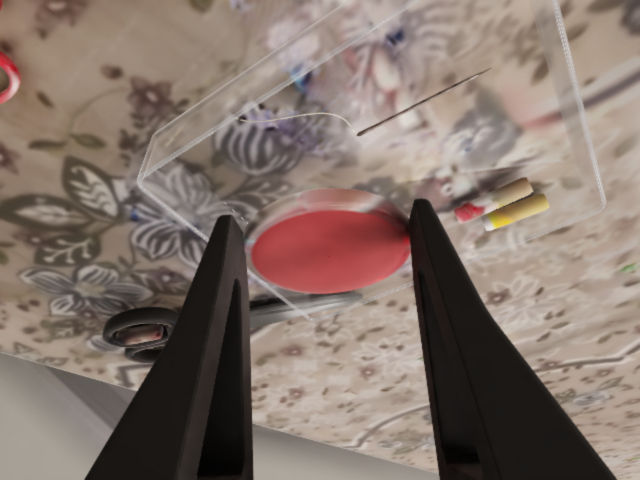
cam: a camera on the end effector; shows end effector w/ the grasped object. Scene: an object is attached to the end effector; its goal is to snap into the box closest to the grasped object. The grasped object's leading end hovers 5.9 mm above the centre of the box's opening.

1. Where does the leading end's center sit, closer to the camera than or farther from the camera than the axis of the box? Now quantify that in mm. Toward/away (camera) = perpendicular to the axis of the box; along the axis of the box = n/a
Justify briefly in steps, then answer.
Leading end at [327, 239], box at [383, 196]
Gap along the axis ≈ 5.9 mm
Pushed straight in, it lands at [326, 224]
Its miss has a component of 20.5 px farther from the camera
Scale that way ≈ 2.51 px/mm
Offset = 20.5 / 2.51 = 8.2 mm
=> 8.2 mm farther

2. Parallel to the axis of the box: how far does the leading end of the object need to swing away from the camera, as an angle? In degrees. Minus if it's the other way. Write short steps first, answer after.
If it were straight, the object would be seen about 48° from end-on
It's seen about 57° from end-on
Its rear end leans 57 - 48 = 9° farther from the camera, so its leading end points closer to the camera
=> +9
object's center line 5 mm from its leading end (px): [328, 254]
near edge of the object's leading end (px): [314, 186]
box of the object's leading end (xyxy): [242, 185, 411, 279]
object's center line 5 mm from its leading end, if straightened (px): [328, 253]
